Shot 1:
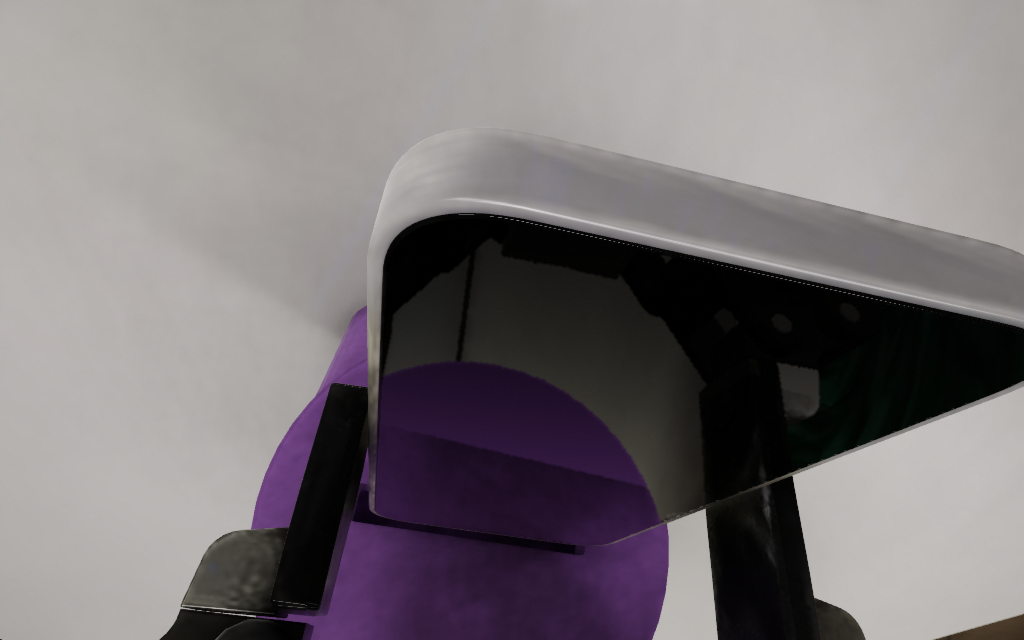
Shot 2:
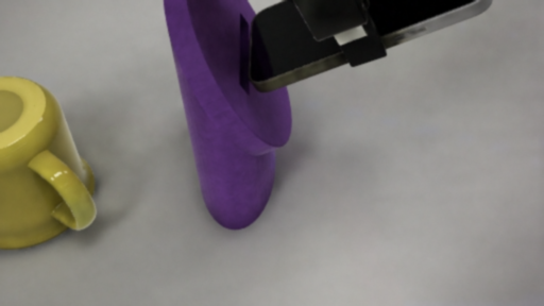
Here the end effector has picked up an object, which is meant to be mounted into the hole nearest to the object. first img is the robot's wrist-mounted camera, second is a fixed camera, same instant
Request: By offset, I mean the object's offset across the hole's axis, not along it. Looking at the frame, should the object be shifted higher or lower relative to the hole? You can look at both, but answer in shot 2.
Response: Higher
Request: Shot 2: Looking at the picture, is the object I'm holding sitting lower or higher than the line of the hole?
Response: lower
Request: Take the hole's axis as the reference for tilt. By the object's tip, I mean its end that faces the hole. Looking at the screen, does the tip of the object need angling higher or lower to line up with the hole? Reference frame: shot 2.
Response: Lower
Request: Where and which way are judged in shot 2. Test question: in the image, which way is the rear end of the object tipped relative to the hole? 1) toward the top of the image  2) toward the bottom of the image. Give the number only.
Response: 2
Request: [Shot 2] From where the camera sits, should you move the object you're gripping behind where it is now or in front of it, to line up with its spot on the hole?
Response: Behind
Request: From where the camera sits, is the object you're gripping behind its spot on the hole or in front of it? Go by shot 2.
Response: In front
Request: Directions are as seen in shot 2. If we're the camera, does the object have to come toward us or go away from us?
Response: away from us
